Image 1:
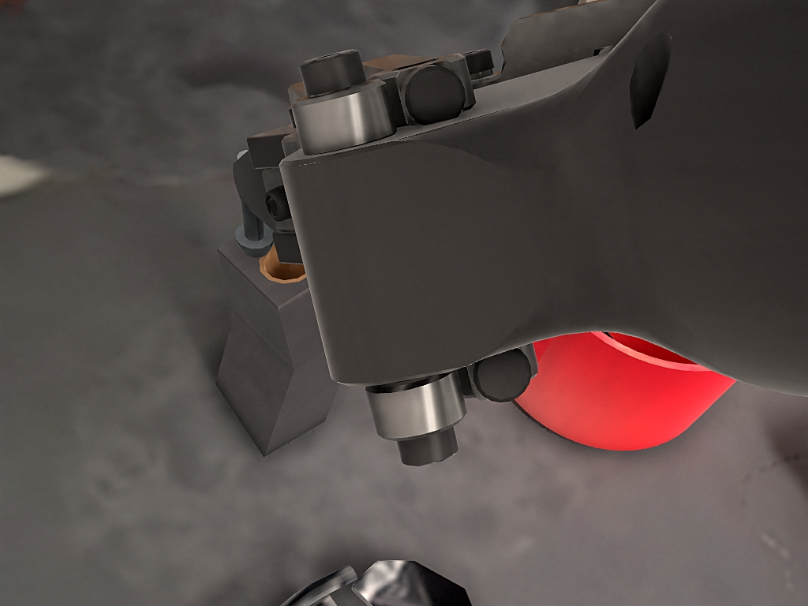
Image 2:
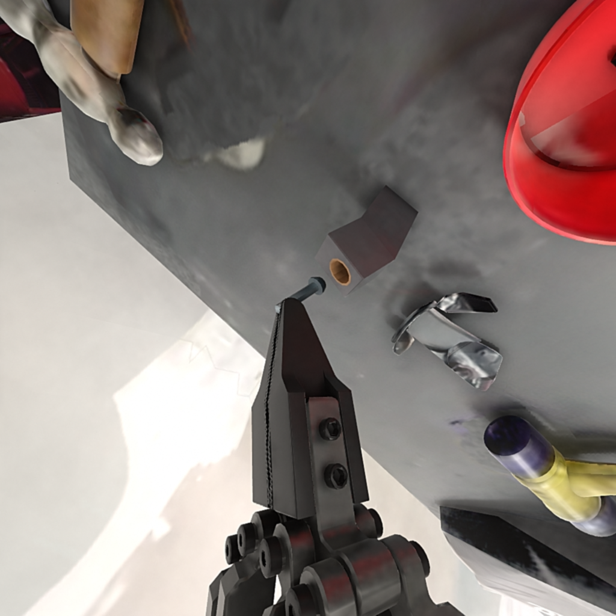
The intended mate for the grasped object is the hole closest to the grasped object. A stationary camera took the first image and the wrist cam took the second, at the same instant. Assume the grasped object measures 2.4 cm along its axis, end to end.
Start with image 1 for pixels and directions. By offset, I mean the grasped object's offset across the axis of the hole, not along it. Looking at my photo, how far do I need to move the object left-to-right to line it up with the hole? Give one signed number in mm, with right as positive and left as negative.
+5.2 mm

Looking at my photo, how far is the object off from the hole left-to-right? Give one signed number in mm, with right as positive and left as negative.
-5.2 mm

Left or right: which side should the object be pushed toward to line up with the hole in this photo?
right

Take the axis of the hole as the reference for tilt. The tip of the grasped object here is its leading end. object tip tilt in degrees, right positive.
-7

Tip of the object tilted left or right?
Left

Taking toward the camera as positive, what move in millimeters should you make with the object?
-0.9 mm

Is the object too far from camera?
No

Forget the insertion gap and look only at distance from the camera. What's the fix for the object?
Move it away from the camera.
